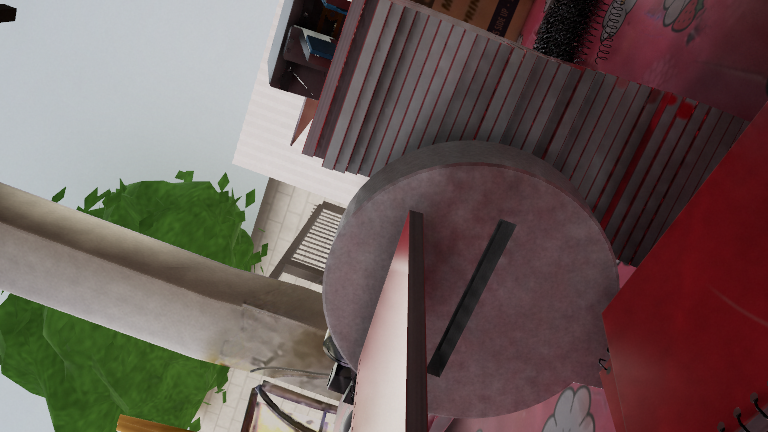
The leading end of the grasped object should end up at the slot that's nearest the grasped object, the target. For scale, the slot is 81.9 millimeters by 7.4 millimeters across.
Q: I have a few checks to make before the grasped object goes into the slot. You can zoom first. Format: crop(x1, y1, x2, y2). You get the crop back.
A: crop(180, 42, 570, 432)
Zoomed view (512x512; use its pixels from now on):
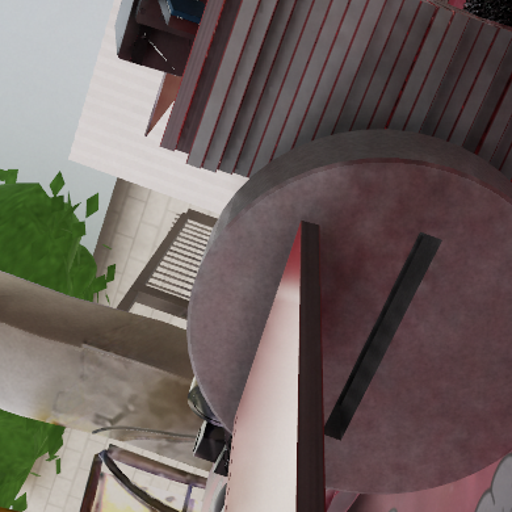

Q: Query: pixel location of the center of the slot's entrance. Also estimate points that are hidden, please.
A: (378, 342)

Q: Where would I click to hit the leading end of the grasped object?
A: (274, 328)

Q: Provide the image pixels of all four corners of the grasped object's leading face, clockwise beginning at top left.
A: (301, 220), (319, 225), (250, 421), (234, 417)

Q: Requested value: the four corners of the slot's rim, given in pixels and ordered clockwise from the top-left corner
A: (420, 231), (442, 239), (340, 440), (321, 433)

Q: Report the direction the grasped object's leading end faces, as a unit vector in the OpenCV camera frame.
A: [0.04, -0.49, 0.87]

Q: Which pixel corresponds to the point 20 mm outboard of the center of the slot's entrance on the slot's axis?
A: (381, 376)

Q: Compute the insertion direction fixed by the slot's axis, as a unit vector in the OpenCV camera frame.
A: [0.07, -0.39, 0.92]

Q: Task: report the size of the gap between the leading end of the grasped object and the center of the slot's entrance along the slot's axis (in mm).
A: 6 mm

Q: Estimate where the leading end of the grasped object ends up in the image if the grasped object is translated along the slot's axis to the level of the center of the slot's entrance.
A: (275, 318)

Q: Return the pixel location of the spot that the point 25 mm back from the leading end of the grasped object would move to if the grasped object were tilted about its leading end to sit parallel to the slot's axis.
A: (268, 372)

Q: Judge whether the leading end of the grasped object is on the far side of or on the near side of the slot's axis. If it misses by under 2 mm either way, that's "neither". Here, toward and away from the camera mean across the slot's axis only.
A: near side

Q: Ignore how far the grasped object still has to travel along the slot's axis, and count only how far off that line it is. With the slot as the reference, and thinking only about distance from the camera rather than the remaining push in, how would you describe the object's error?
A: Closer to the camera than the target

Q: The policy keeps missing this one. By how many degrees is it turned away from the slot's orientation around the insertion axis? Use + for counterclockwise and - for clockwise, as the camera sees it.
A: 4.6°

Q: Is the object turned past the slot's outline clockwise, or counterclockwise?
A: counterclockwise

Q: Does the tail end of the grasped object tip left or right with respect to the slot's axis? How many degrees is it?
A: right, 1.3°

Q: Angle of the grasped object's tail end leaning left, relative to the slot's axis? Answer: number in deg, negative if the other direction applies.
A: -1.3

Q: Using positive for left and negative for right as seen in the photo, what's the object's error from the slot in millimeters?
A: +33 mm

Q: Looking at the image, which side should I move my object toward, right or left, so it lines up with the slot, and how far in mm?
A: Right, 33 mm

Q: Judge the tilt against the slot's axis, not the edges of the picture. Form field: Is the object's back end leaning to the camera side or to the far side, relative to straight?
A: The back end leans 6.2° to the far side.

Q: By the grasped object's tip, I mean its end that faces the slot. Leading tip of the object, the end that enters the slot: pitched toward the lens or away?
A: Toward the lens

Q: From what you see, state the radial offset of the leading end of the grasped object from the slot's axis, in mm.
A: 34 mm
